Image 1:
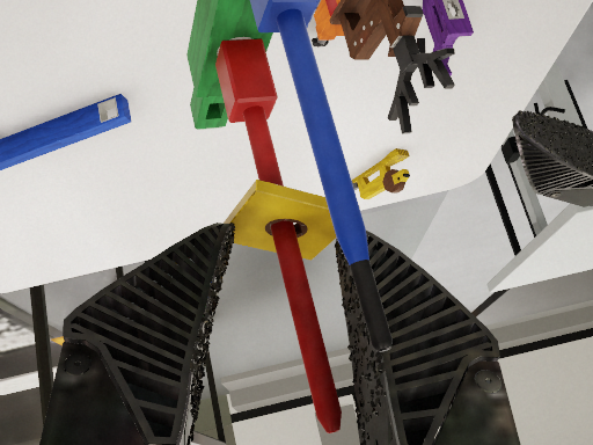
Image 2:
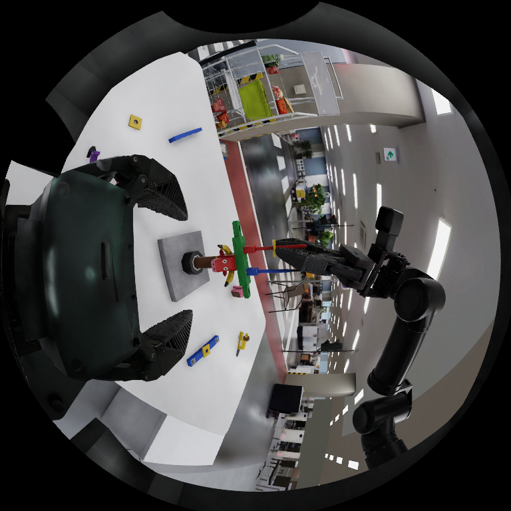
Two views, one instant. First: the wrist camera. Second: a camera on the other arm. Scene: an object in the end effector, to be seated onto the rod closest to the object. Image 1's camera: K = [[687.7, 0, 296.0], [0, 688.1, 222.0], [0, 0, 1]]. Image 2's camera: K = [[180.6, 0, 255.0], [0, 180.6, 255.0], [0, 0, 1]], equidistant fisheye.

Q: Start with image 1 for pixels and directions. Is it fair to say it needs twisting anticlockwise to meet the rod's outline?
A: Yes

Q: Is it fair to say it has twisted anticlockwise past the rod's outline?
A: No

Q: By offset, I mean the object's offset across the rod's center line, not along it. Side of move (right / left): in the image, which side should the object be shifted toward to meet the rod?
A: Left

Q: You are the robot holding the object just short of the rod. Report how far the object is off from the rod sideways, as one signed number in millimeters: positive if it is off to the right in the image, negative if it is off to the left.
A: +1.6 mm

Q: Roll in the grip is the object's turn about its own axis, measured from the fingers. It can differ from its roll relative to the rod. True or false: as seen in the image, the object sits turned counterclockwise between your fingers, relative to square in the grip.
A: False

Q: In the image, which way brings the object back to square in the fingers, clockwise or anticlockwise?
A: anticlockwise

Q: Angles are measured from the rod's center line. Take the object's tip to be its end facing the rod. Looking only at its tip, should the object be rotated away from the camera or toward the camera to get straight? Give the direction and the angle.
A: Toward the camera, 11°

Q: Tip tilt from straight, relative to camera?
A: 11° away from the camera.

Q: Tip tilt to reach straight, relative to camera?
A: 11° toward the camera.

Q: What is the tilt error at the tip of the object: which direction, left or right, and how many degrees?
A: Right, 14°
